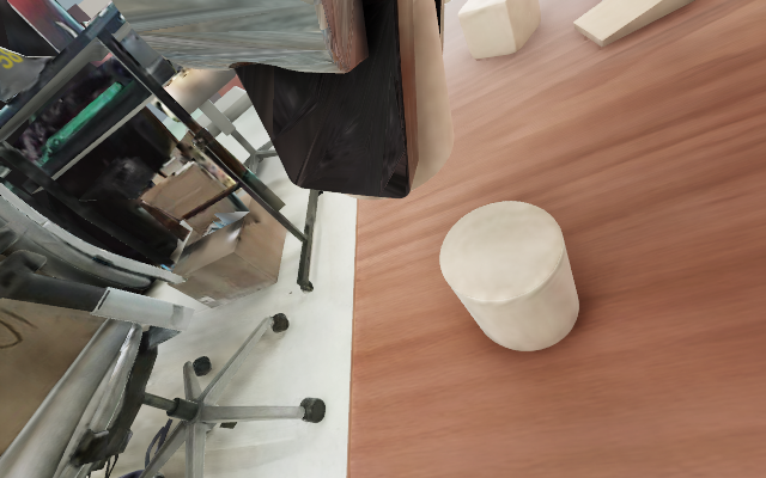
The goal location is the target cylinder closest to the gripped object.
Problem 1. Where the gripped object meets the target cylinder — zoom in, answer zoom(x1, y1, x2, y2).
zoom(300, 0, 690, 390)
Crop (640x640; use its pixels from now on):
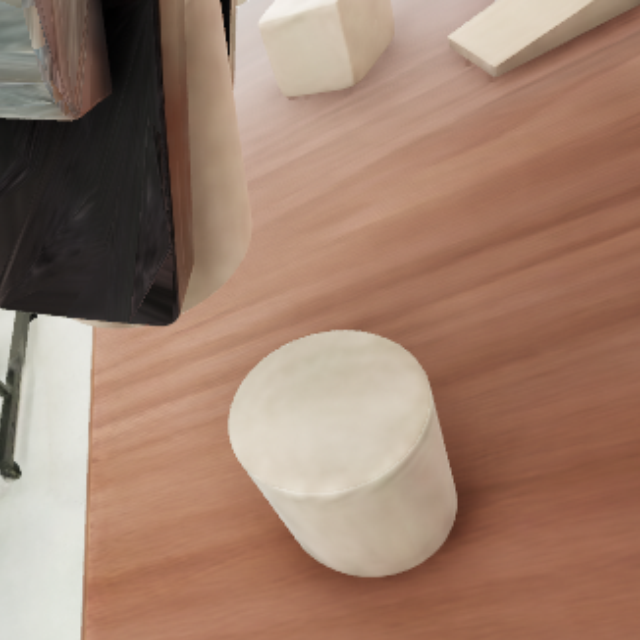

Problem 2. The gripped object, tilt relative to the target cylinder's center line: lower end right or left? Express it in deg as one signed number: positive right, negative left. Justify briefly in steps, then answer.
Lower end at (142, 245)
10 mm back along its center line: (119, 181)
If it were straight, that would be at (103, 182)
The difference has a component of 15.3 px right
At about 8.46 px/mm, that's 15.3 / 8.46 = 1.8 mm
Its top leans asin(1.8 / 10) = 10° that way, so its lower end points left
Final answer: -10

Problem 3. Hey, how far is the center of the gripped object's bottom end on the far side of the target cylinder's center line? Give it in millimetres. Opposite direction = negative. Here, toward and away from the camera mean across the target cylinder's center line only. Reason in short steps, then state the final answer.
Lower end at (142, 245), target cylinder at (320, 403)
Gap along the axis ≈ 29.3 mm
Pushed straight on, it lands at (225, 377)
Its miss has a component of 67.1 px away from the camera
Scale that way ≈ 4.81 px/mm
Offset = 67.1 / 4.81 = 14.0 mm
Final answer: 14.0

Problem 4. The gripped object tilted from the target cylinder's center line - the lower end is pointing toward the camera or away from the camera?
Away

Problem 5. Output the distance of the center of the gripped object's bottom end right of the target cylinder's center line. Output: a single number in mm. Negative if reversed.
-10.6
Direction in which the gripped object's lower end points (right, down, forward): [0.28, 0.54, 0.79]
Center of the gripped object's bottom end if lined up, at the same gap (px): (250, 253)
